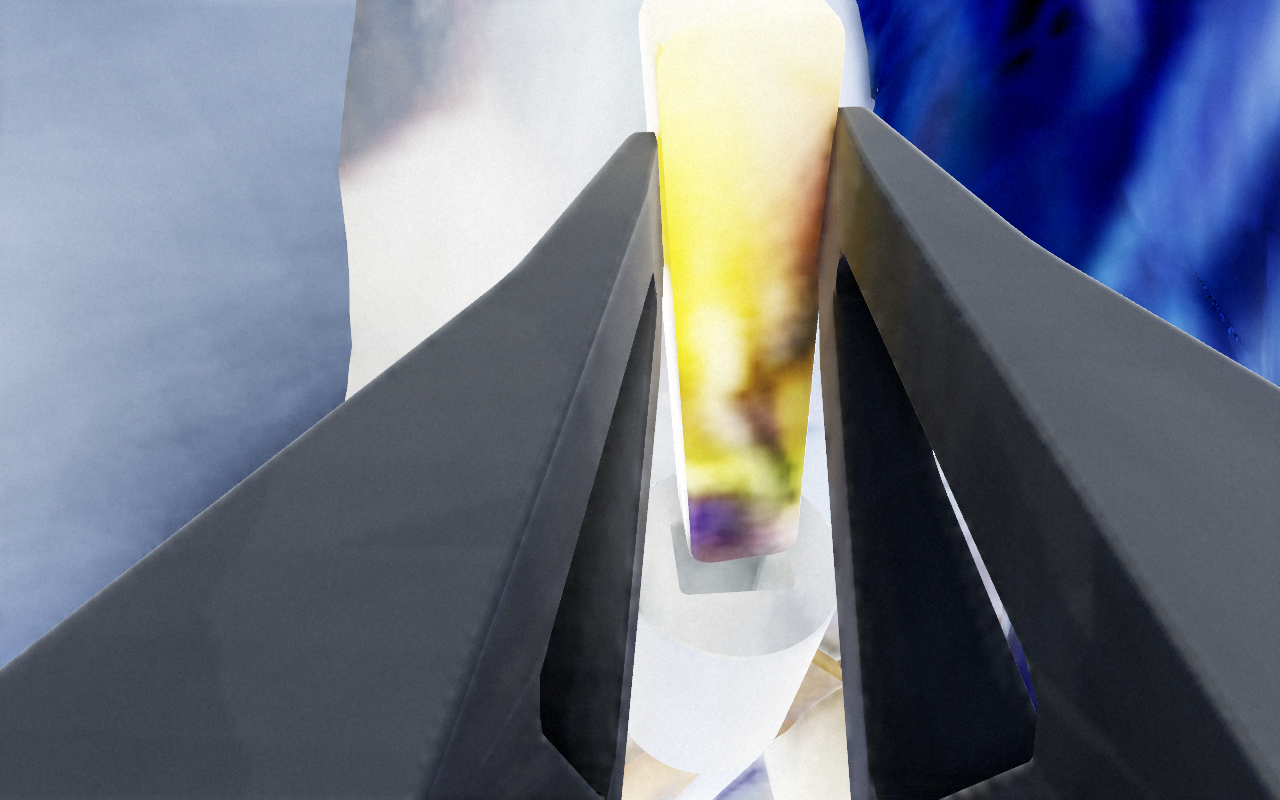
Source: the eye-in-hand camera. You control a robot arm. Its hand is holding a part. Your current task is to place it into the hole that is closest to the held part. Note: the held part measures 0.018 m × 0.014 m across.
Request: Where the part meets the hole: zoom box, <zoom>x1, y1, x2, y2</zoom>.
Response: <zoom>500, 180, 1020, 700</zoom>
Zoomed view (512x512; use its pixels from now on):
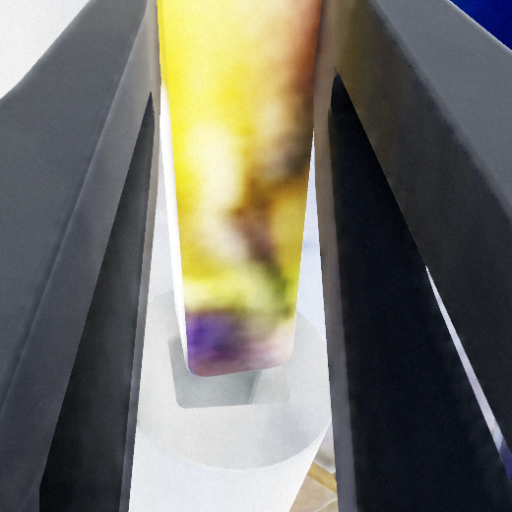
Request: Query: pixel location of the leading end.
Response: [232, 342]
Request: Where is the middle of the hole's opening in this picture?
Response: [227, 365]
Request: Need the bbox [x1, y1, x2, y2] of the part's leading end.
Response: [180, 304, 288, 382]
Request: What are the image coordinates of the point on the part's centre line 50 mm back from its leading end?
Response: [232, 112]
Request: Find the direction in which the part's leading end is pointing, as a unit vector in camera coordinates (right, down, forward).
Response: [0.09, 0.71, 0.70]
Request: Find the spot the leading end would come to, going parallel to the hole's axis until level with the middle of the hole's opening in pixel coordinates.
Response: [229, 355]
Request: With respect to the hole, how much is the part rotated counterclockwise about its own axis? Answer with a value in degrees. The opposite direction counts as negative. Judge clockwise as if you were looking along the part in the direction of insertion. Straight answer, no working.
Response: 0.7
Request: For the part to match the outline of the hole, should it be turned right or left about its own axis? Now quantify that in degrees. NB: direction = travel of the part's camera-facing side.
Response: left, 0.7°
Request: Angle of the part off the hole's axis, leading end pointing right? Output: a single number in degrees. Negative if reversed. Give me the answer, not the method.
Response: 7.9
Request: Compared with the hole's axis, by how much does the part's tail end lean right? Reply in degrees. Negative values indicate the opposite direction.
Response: -7.9
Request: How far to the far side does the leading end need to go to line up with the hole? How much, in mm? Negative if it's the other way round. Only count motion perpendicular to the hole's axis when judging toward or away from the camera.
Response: -2.2
